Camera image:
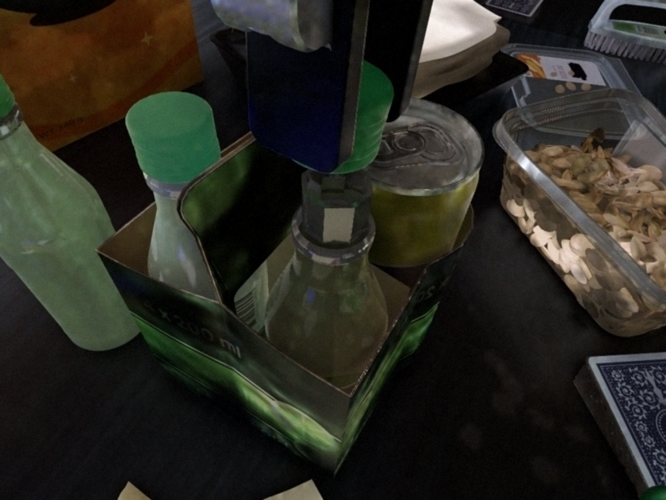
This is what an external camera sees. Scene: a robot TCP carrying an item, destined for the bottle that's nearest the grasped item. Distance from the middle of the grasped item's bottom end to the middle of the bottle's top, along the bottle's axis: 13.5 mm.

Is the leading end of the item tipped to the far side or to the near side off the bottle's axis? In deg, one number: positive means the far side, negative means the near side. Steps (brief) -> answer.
Leading end at x=325, y=144
10 mm back along its center line: x=333, y=108
If it were straight, that would be at x=327, y=108
The difference has a component of 0.9 px to the far side
At about 2.46 px/mm, that's 0.9 / 2.46 = 0.4 mm
Its tail end leans asin(0.4 / 10) = 2° that way, so its leading end points to the near side
Answer: -2
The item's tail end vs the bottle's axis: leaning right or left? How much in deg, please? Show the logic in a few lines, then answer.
Leading end at x=325, y=144
10 mm back along its center line: x=333, y=108
If it were straight, that would be at x=327, y=108
The difference has a component of 5.6 px right
At about 4.3 px/mm, that's 5.6 / 4.3 = 1.3 mm
Its tail end leans asin(1.3 / 10) = 7° that way, so its leading end points left
Answer: Right, 7°
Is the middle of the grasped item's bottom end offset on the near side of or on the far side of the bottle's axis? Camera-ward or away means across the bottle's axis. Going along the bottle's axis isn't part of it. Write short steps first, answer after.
Leading end at x=325, y=144, bottle at x=336, y=183
Gap along the axis ≈ 13.5 mm
Pushed straight on, it lands at x=323, y=184
Its miss has a component of 2.2 px to the near side
Scale that way ≈ 2.48 px/mm
Offset = 2.2 / 2.48 = 0.9 mm
Answer: Near side
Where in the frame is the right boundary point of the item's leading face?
x=375, y=153
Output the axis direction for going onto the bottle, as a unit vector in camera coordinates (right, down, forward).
[-0.05, 0.63, 0.77]
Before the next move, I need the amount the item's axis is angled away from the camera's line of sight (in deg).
55°
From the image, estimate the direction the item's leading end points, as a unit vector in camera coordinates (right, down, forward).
[-0.18, 0.65, 0.74]
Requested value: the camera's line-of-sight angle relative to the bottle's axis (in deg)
48°
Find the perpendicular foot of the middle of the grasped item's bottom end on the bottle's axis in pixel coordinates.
x=340, y=142
